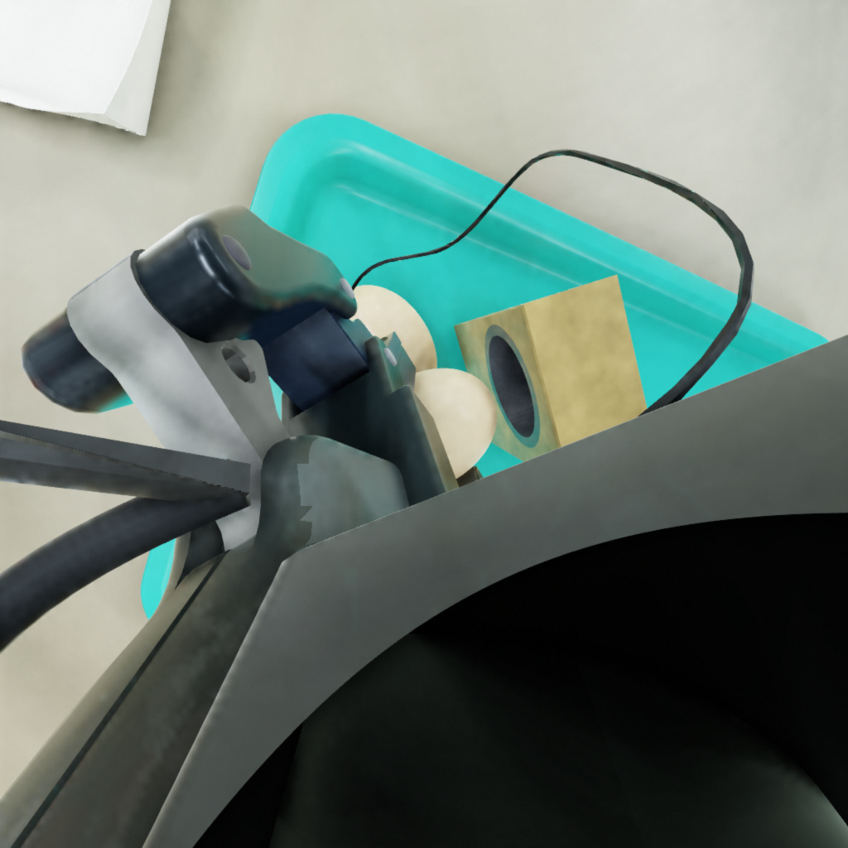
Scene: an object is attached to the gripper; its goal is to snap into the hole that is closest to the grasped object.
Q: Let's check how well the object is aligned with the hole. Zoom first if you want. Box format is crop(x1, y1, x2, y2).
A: crop(420, 270, 650, 500)
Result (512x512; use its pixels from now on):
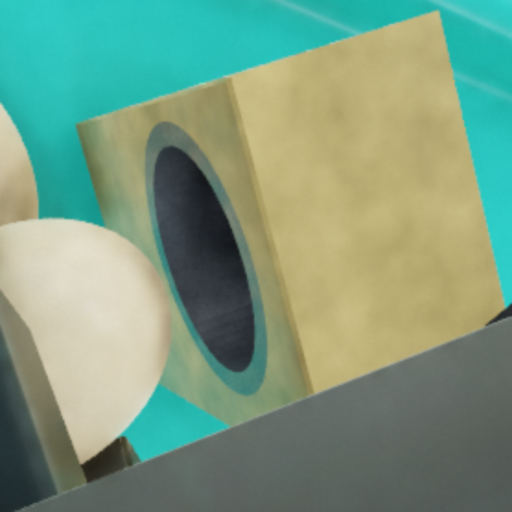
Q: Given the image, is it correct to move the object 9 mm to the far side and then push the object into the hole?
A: Not yet. Tilt the object's tail end 12 degrees toward the top of the picture and 3 degrees to the near side, pivoting on its leading end. Then make that move, and push it straight in.
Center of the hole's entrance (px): (200, 260)
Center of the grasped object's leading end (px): (155, 272)
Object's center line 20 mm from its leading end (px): (54, 333)
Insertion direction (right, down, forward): [0.94, -0.32, 0.10]
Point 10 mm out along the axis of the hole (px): (148, 278)
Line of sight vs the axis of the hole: 73 degrees
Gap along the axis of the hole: 11 mm
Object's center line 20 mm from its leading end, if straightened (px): (44, 309)
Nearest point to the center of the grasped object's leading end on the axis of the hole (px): (144, 279)
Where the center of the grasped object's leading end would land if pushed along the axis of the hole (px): (214, 252)
